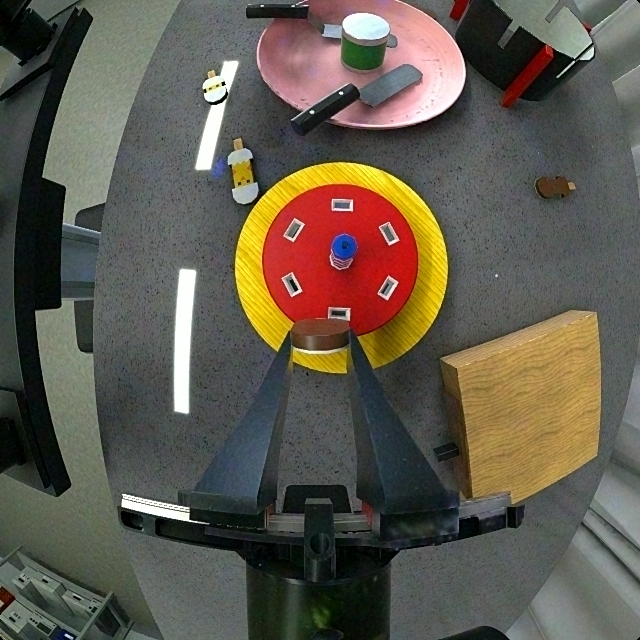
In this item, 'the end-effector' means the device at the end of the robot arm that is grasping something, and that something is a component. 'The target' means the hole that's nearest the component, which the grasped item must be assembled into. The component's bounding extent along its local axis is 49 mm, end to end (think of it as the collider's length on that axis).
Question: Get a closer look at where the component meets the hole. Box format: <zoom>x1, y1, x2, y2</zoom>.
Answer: <zoom>280, 260, 380, 360</zoom>
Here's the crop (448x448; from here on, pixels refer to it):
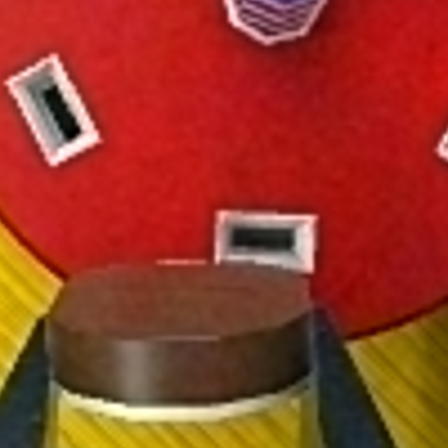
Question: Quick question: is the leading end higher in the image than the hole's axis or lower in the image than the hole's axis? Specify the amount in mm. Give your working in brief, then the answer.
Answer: Leading end at [192, 266], hole at [265, 241]
Gap along the axis ≈ 27.1 mm
Pushed straight in, it lands at [196, 252]
Its miss has a component of 11.1 px toward the bottom of the picture
Scale that way ≈ 6.94 px/mm
Offset = 11.1 / 6.94 = 1.6 mm
So: Lower, 1.6 mm
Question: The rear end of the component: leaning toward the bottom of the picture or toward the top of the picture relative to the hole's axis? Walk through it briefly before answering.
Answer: Leading end at [192, 266]
30 mm back along its center line: [183, 327]
If it were straight, that would be at [187, 287]
The difference has a component of 40.6 px toward the bottom of the picture
At about 9.63 px/mm, that's 40.6 / 9.63 = 4.2 mm
Its rear end leans asin(4.2 / 30) = 8° that way, so its leading end points toward the top of the picture
So: Down
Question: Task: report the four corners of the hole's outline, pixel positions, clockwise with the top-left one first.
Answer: [225, 220], [307, 222], [306, 263], [224, 260]
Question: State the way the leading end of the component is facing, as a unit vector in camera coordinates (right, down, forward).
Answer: [0.04, -0.21, 0.98]
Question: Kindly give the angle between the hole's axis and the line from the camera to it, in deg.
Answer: 4 deg
